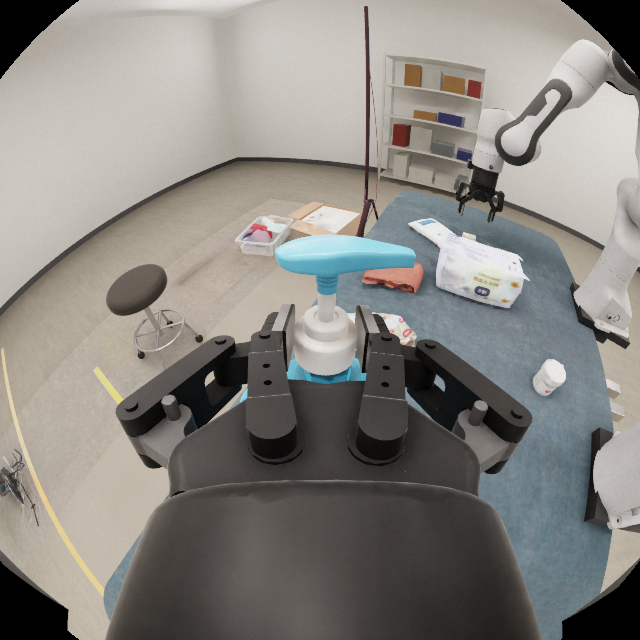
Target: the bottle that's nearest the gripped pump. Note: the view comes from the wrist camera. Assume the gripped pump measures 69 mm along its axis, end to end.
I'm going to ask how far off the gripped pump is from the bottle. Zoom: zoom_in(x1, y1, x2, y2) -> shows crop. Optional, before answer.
zoom_in(160, 230, 390, 460)
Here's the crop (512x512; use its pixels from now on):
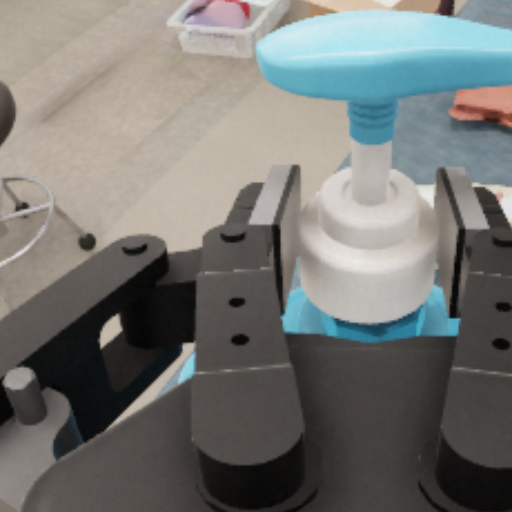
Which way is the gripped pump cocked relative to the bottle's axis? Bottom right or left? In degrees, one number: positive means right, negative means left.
-1.7
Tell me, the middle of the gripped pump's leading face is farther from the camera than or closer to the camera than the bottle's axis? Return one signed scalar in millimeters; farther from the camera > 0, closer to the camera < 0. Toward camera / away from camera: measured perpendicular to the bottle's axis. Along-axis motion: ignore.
0.6
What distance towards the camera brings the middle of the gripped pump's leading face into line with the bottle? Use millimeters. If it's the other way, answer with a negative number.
0.6
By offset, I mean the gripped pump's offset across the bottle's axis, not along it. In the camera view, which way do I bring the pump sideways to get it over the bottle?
To the right
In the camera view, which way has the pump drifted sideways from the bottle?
To the left
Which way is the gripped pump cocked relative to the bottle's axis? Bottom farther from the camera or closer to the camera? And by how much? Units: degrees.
closer, 7.9°
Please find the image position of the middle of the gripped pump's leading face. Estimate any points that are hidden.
(367, 273)
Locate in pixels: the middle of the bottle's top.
(373, 290)
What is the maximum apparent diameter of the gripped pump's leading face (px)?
134 px
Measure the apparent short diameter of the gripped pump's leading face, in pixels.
94 px
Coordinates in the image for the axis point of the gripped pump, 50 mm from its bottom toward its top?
(372, 105)
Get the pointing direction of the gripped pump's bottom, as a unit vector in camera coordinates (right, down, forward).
[-0.01, 0.79, 0.61]
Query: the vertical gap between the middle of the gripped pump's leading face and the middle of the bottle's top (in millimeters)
6.9 mm
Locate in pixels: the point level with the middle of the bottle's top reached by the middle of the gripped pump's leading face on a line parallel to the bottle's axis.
(367, 288)
